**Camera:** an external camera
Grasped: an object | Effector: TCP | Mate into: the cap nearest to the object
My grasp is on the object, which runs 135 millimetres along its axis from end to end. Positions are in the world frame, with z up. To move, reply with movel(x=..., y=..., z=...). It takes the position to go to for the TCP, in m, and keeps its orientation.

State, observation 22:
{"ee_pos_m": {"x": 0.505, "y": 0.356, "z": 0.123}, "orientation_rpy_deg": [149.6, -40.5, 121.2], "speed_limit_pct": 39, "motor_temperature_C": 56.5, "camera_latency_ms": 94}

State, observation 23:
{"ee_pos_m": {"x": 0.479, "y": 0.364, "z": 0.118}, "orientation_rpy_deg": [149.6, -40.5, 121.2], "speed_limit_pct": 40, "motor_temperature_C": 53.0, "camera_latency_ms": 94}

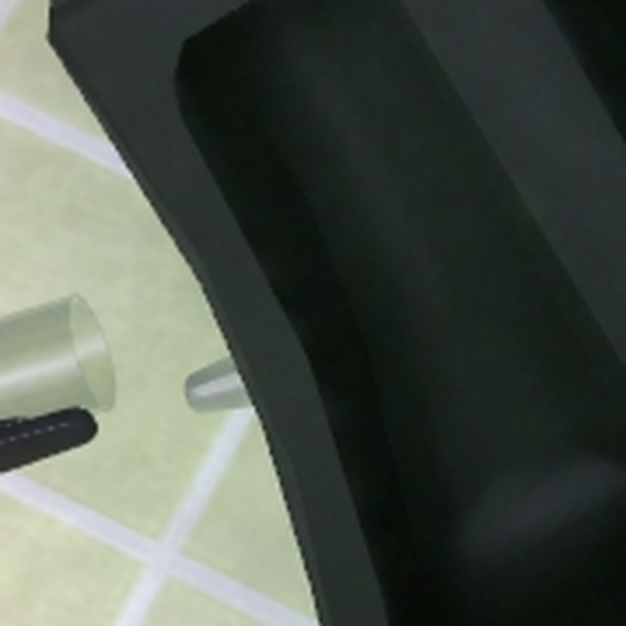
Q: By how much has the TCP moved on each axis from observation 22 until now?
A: {"x": -0.026, "y": 0.008, "z": -0.005}
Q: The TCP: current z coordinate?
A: 0.118 m
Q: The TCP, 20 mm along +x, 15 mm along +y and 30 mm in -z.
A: movel(x=0.499, y=0.379, z=0.088)
